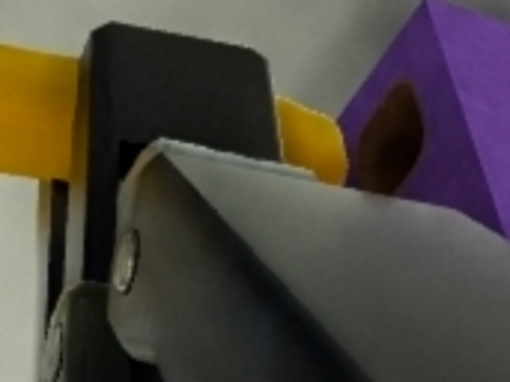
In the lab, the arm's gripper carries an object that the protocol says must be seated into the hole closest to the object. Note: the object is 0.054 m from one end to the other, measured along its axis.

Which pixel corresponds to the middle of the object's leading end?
[335, 172]
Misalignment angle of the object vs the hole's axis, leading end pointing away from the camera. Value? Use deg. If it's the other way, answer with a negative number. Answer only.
-5
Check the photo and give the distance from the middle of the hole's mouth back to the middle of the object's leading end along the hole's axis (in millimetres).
10 mm
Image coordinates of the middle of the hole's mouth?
[389, 144]
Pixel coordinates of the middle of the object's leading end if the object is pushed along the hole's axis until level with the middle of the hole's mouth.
[405, 192]
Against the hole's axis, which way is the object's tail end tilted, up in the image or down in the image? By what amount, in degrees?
Down, 4°
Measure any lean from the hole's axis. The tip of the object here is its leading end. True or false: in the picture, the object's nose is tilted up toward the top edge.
True
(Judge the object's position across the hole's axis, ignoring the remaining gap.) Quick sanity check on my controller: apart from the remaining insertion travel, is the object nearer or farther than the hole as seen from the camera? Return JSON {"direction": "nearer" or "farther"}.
{"direction": "nearer"}
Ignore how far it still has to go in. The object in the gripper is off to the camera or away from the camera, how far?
To the camera, 7 mm.
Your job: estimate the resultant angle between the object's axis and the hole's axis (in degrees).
6°
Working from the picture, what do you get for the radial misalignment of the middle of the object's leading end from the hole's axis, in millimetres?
9 mm
